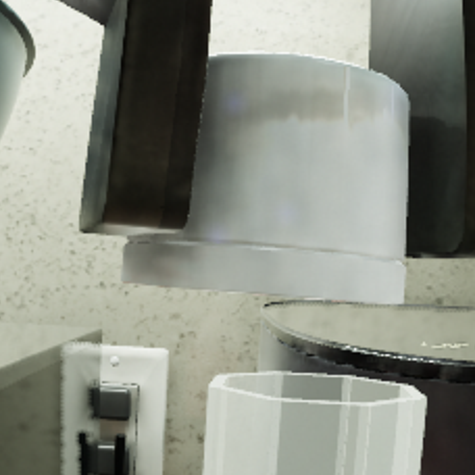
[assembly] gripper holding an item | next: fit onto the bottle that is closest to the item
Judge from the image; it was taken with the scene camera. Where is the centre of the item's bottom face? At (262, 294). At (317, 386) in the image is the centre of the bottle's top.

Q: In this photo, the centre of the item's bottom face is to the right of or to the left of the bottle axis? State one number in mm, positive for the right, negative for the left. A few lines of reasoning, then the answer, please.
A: Lower end at (262, 294), bottle at (317, 386)
Gap along the axis ≈ 10.0 mm
Pushed straight on, it lands at (256, 384)
Its miss has a component of 60.8 px to the left
Scale that way ≈ 8.97 px/mm
Offset = 60.8 / 8.97 = 6.8 mm
Final answer: -6.8
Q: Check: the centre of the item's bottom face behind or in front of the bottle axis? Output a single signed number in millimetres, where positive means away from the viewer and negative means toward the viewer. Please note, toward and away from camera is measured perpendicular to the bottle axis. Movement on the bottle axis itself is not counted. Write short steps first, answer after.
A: Lower end at (262, 294), bottle at (317, 386)
Gap along the axis ≈ 10.0 mm
Pushed straight on, it lands at (256, 384)
Its miss has a component of 2.2 px toward the viewer
Scale that way ≈ 1.22 px/mm
Offset = 2.2 / 1.22 = 1.8 mm
Final answer: -1.8
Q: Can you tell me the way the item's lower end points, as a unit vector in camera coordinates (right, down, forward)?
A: [-0.08, 1.00, 0.01]
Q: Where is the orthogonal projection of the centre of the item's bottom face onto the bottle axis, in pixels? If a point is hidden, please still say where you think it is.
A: (323, 297)
